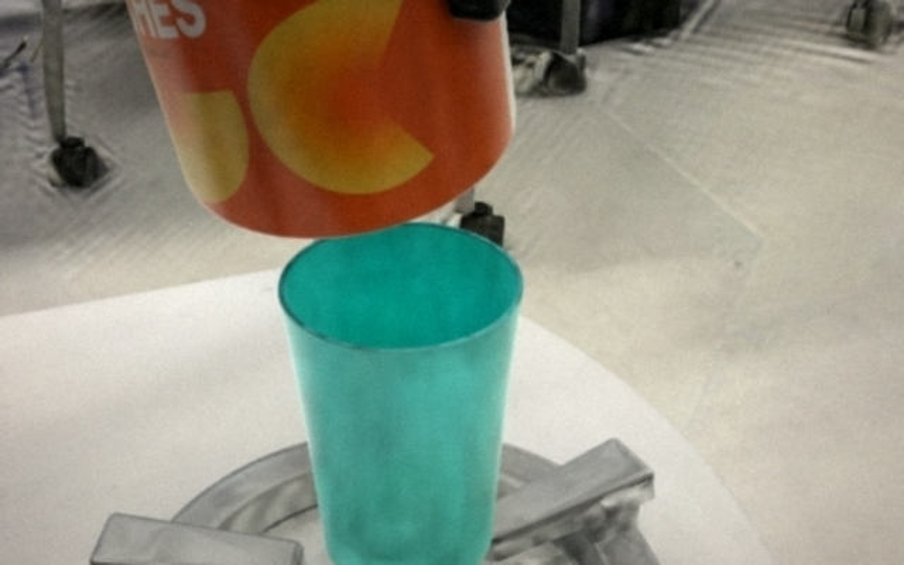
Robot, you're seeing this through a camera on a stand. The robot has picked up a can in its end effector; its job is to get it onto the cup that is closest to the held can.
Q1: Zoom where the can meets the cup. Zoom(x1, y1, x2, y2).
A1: zoom(130, 0, 630, 500)
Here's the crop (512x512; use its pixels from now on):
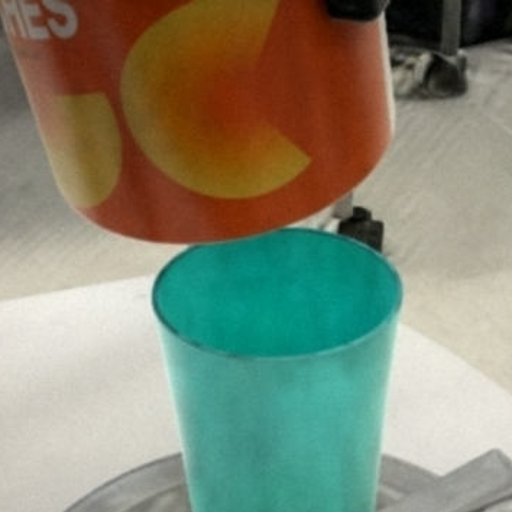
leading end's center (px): [225, 137]
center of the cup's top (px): [277, 287]
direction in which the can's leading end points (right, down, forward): [0.13, 0.74, 0.66]
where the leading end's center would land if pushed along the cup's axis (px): [230, 258]
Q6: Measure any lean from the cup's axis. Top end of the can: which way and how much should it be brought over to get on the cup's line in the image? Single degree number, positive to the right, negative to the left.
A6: 8°
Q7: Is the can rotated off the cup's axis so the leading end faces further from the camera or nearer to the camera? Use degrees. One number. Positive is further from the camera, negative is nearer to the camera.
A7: +9
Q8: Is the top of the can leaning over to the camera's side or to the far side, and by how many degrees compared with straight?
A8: To the camera's side, 9 degrees.
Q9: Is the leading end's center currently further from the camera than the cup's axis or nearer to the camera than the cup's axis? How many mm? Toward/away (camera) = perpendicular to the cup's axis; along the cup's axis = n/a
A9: further, 11 mm
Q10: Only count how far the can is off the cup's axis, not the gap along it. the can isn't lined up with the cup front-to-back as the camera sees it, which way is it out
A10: back, away from the camera
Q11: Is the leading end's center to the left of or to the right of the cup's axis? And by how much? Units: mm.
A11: left, 9 mm
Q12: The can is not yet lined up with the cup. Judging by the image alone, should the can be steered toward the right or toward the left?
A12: Toward the right
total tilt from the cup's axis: 12 deg
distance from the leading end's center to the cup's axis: 15 mm
